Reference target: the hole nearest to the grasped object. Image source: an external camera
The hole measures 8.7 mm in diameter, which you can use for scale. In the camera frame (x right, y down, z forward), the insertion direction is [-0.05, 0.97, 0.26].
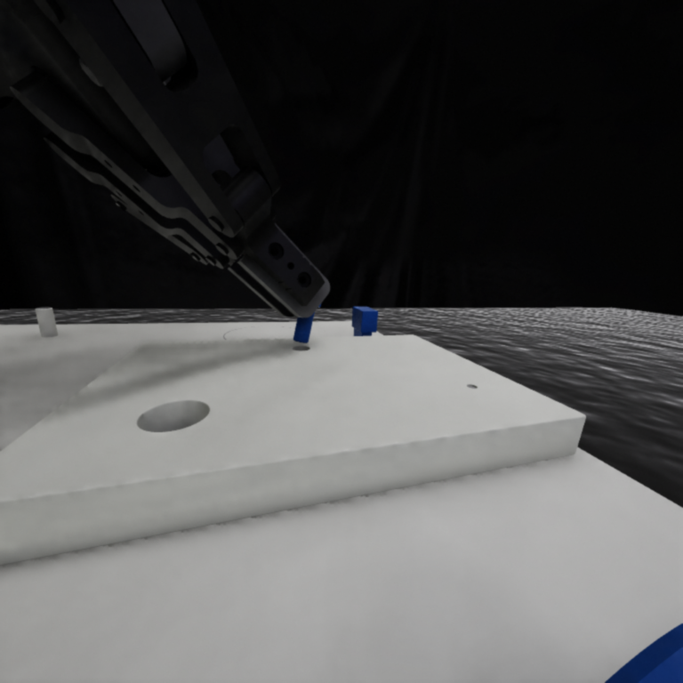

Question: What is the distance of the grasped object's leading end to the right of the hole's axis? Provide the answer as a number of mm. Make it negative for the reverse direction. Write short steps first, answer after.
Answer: Leading end at (300, 341), hole at (300, 347)
Gap along the axis ≈ 2.3 mm
Pushed straight in, it lands at (300, 345)
Its miss has a component of 0.4 px to the left
Scale that way ≈ 2.02 px/mm
Offset = 0.4 / 2.02 = 0.2 mm
=> -0.2

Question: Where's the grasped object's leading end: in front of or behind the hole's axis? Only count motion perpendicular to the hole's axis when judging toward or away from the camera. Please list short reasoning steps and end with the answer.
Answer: Leading end at (300, 341), hole at (300, 347)
Gap along the axis ≈ 2.3 mm
Pushed straight in, it lands at (300, 345)
Its miss has a component of 2.0 px away from the viewer
Scale that way ≈ 0.56 px/mm
Offset = 2.0 / 0.56 = 3.6 mm
=> behind

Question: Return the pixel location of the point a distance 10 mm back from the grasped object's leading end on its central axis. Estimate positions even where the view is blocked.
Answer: (304, 322)

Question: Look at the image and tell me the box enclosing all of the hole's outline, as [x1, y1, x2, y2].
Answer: [291, 345, 309, 350]

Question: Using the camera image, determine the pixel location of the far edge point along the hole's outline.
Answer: (300, 345)

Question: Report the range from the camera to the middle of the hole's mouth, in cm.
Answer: 14.5 cm

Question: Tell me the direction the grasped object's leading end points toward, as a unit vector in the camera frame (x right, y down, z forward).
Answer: [-0.21, 0.97, 0.08]

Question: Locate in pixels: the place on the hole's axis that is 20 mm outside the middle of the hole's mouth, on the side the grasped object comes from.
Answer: (301, 307)
